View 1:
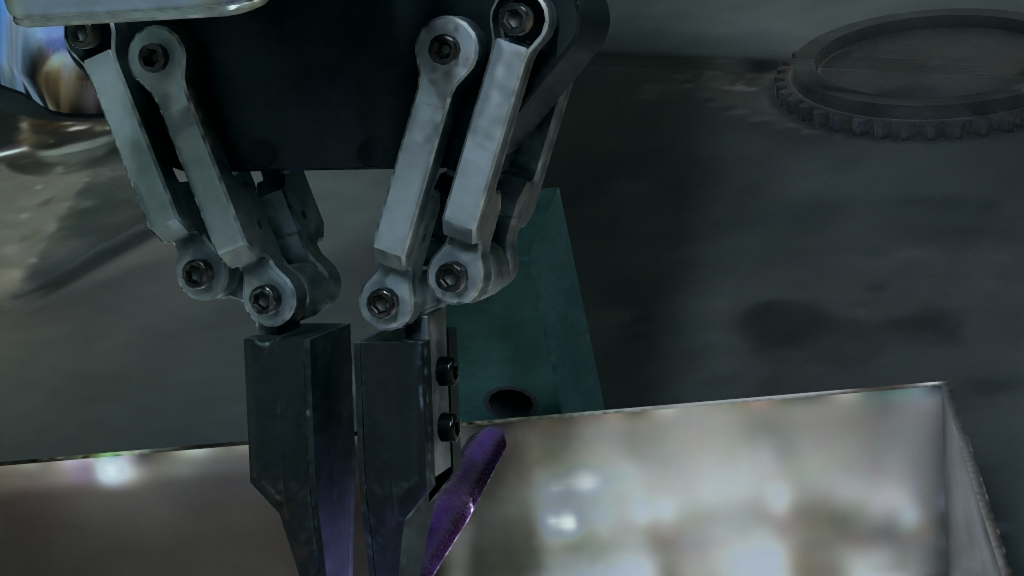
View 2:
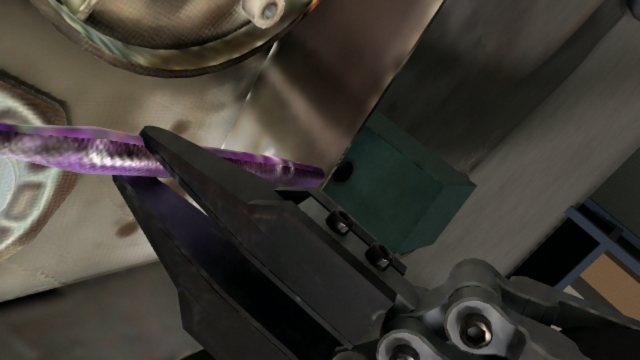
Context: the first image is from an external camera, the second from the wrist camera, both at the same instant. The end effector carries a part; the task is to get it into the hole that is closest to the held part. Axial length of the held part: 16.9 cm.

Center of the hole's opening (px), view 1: (510, 403)
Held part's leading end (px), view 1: (494, 430)
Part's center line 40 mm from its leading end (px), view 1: (438, 523)
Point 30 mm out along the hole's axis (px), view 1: (484, 470)
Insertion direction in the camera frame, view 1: [0.18, -0.43, 0.88]
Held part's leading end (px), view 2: (321, 178)
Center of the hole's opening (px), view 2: (342, 172)
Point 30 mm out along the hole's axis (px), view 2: (298, 170)
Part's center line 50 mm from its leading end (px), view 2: (235, 169)
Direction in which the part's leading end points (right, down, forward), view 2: [0.46, 0.05, 0.89]
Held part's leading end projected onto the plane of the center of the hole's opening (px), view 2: (348, 179)
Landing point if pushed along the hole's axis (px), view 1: (511, 389)
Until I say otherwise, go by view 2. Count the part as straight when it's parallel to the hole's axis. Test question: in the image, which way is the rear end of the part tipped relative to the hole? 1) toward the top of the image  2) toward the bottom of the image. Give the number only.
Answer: 1
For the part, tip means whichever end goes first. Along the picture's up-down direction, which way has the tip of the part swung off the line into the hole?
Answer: Downward
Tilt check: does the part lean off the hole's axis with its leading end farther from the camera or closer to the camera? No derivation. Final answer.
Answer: Farther
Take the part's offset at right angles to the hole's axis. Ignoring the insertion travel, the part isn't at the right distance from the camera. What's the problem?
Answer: It's too close to the camera.
